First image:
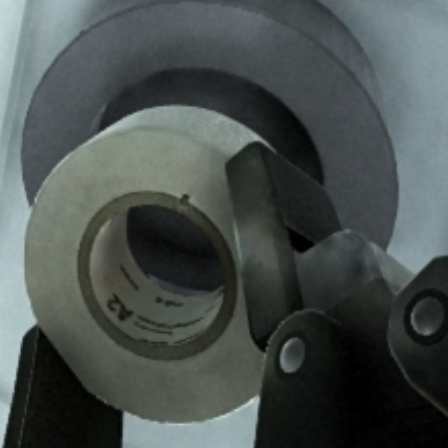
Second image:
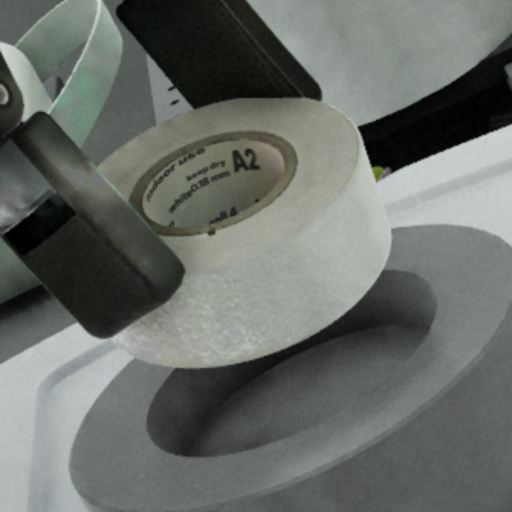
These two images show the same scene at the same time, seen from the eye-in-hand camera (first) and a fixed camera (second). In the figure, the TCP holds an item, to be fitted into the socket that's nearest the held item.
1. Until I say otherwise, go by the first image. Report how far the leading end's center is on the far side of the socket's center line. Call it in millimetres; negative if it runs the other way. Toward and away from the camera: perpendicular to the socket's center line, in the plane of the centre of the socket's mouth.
0.9

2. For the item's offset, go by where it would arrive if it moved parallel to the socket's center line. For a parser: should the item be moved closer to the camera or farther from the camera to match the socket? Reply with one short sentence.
It should be moved closer to the camera.

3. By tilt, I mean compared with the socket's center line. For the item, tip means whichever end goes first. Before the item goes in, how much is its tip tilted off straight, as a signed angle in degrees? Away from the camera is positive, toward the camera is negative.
+10°

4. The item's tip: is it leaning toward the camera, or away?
away

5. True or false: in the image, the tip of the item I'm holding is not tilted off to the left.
True

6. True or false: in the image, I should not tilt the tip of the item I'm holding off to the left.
False
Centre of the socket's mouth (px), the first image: (199, 183)
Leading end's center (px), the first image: (183, 233)
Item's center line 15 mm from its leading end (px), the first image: (162, 264)
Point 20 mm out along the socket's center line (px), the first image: (183, 233)
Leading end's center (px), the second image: (245, 272)
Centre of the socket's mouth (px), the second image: (290, 360)
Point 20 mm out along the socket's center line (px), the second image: (243, 269)
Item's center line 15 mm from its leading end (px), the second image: (220, 205)
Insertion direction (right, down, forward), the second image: [0.42, 0.82, 0.39]
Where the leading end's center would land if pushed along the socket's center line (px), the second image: (289, 357)
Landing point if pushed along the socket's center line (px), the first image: (199, 186)

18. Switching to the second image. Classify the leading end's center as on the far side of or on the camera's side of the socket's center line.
Far side

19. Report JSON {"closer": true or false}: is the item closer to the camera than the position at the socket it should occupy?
{"closer": false}

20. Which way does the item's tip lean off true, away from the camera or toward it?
Away

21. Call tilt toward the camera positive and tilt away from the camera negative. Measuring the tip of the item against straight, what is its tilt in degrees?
-11°
